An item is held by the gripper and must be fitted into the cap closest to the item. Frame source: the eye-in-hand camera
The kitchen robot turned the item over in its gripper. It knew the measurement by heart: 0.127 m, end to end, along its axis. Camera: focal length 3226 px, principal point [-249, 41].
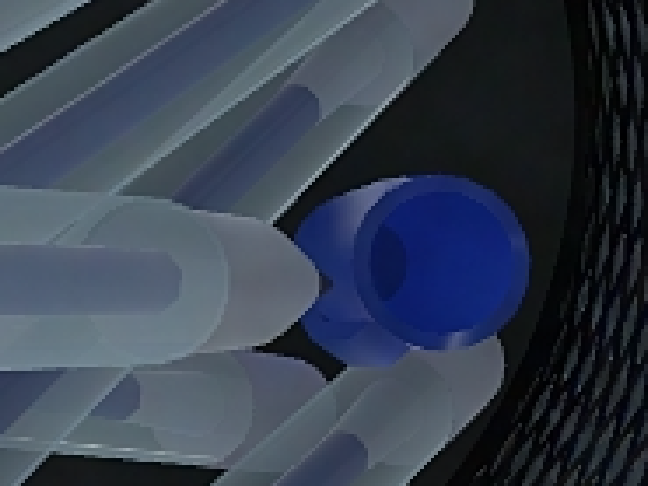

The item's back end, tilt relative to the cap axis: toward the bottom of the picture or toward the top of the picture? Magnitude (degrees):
1° up

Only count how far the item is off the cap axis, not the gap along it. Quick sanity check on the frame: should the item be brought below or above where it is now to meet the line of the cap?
Above

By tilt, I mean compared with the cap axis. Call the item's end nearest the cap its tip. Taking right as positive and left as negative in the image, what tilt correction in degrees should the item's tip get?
-25°

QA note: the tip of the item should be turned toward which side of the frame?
Left

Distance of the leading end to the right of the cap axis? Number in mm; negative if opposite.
-6.3

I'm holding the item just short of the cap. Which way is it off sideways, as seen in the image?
Left.

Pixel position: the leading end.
[327, 284]

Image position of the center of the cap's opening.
[441, 262]

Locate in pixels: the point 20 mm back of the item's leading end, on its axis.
[190, 281]

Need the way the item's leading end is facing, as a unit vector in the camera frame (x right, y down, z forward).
[0.48, 0.07, 0.88]

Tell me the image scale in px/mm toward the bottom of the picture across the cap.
18.9

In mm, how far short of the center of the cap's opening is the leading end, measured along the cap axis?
Can't tell exactly from nearly end-on: roughly 0 to 14 mm. A side view would help.

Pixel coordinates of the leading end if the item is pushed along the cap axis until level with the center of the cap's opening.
[321, 283]
